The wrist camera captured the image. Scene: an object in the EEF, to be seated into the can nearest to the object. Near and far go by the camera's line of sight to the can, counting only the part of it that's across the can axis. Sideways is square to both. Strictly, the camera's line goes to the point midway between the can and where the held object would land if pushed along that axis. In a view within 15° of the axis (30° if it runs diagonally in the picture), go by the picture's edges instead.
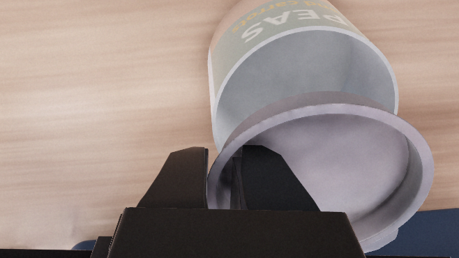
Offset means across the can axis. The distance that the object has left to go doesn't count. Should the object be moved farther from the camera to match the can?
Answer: No
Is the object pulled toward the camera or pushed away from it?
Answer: pushed
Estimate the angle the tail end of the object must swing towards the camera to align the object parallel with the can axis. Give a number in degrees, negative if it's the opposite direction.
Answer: 8
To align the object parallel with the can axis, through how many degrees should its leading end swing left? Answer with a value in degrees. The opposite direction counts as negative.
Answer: 7
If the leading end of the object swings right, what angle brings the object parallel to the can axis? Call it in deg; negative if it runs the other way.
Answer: -7
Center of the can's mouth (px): (305, 121)
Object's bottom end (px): (311, 170)
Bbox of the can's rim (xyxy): [215, 30, 394, 192]
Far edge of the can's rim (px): (331, 185)
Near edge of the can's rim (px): (271, 40)
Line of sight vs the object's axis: 46 degrees
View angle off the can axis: 31 degrees
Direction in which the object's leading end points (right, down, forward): [-0.01, -0.73, 0.68]
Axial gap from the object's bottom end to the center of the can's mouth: 17.7 mm
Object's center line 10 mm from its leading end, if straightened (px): (319, 190)
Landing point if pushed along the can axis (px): (300, 142)
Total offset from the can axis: 7.9 mm
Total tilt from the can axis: 11 degrees
